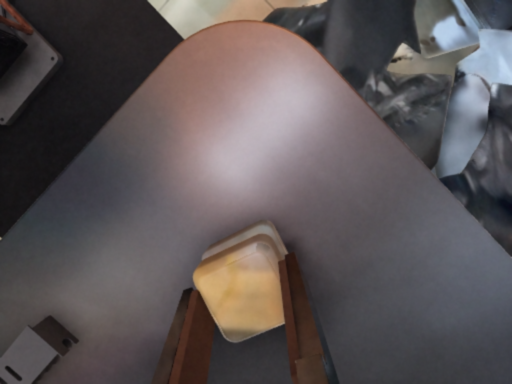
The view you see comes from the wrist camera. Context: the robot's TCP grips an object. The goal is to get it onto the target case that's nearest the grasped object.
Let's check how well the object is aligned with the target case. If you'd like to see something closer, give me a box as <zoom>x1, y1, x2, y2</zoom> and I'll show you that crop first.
<zoom>170, 220, 330, 380</zoom>
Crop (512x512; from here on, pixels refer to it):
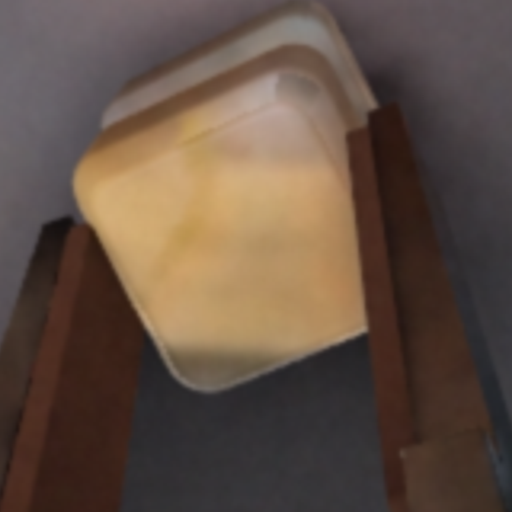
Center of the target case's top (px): (256, 182)
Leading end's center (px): (256, 198)
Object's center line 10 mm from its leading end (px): (246, 235)
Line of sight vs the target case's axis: 23°
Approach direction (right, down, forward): [0.08, -0.13, 0.99]
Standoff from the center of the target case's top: 0.9 mm
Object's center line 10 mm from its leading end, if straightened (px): (247, 233)
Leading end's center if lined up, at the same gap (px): (255, 185)
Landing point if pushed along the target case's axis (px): (256, 195)
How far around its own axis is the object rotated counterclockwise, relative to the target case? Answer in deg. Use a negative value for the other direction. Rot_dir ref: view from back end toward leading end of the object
0
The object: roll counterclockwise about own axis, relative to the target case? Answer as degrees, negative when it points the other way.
0
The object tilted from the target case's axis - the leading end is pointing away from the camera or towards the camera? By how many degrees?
Towards, 2°
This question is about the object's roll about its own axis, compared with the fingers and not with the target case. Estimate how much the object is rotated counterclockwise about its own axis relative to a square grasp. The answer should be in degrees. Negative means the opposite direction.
5
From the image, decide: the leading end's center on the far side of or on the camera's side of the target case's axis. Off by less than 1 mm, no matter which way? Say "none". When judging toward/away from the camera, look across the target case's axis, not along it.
Far side
